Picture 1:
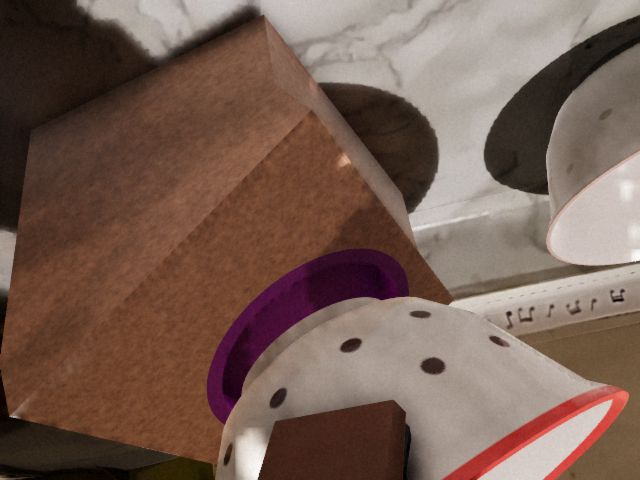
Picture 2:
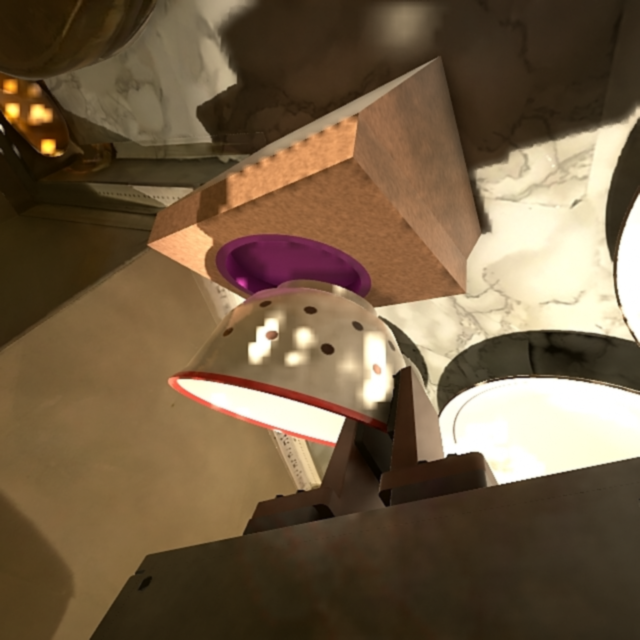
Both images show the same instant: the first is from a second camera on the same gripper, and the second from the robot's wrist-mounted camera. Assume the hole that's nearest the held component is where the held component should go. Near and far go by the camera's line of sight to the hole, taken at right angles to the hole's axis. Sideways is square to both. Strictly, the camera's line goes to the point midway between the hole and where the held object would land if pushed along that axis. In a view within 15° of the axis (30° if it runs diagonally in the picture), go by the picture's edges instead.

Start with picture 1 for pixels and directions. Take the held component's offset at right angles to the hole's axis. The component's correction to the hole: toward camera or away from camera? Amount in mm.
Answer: Away from camera, 24.1 mm.

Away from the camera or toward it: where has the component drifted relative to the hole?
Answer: Toward it

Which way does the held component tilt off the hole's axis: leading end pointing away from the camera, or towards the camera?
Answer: towards

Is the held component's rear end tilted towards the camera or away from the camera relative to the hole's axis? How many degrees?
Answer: away, 6°

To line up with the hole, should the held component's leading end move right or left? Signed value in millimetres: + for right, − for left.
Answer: 1.6

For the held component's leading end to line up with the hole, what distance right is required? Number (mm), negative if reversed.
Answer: 1.6

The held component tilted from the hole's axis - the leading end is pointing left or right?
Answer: right
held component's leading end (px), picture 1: x=321, y=359
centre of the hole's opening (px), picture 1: x=317, y=346
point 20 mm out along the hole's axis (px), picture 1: x=347, y=385
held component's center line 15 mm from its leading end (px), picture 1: x=346, y=398
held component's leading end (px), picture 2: x=325, y=307
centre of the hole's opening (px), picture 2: x=293, y=278
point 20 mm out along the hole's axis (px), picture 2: x=287, y=310
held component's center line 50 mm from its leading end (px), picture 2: x=298, y=401
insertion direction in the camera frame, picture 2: [0.14, -0.92, 0.36]
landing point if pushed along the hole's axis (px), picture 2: x=330, y=272
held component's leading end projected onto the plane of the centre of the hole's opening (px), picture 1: x=289, y=318

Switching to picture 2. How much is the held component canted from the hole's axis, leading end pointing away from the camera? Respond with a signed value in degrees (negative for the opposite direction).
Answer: 1

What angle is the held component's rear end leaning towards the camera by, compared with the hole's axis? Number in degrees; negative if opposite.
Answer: 1

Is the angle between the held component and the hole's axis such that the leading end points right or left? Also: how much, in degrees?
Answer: right, 7°

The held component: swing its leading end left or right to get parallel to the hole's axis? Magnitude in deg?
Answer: left, 7°
